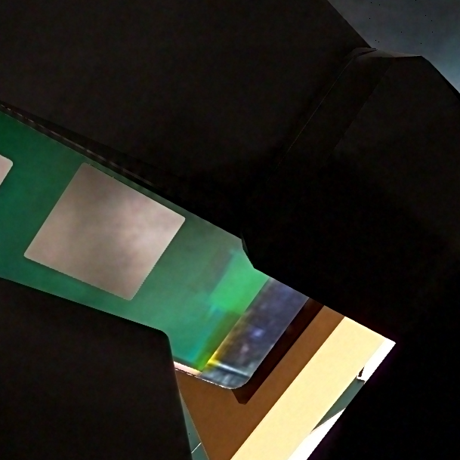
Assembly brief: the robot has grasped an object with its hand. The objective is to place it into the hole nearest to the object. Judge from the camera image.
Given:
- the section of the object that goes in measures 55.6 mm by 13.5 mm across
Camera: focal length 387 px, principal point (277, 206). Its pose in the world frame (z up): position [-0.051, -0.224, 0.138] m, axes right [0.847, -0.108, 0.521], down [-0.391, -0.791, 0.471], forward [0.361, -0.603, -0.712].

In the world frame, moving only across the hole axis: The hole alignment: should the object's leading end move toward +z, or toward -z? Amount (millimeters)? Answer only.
-z, 12.7 mm

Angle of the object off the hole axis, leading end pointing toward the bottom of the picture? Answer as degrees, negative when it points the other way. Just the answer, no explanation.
+7

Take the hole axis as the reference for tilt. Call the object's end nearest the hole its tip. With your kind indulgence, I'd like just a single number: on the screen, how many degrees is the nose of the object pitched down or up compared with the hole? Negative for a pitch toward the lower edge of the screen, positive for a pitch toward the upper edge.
-7°

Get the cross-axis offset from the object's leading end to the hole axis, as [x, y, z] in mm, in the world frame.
[-10.6, -8.1, -12.7]

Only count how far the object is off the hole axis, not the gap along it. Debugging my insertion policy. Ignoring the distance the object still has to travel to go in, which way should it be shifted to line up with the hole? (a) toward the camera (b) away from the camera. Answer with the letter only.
b

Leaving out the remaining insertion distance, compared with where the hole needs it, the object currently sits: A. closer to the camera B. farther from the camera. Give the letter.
A

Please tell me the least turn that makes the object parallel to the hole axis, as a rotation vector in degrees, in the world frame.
[15, 12, -2]

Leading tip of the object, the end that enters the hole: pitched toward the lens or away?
Toward the lens

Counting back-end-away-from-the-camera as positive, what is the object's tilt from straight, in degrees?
18 degrees

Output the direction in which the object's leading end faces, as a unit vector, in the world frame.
[0.60, -0.73, 0.33]
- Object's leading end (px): (285, 315)
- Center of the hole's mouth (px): (277, 330)
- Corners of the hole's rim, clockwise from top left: (311, 256), (340, 284), (242, 409), (221, 371)
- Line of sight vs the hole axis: 38 degrees
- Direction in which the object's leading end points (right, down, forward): [0.76, 0.50, 0.42]
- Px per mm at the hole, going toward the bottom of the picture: 2.7
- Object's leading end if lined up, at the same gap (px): (242, 320)
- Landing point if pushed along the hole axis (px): (318, 326)
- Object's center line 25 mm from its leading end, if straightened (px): (232, 298)
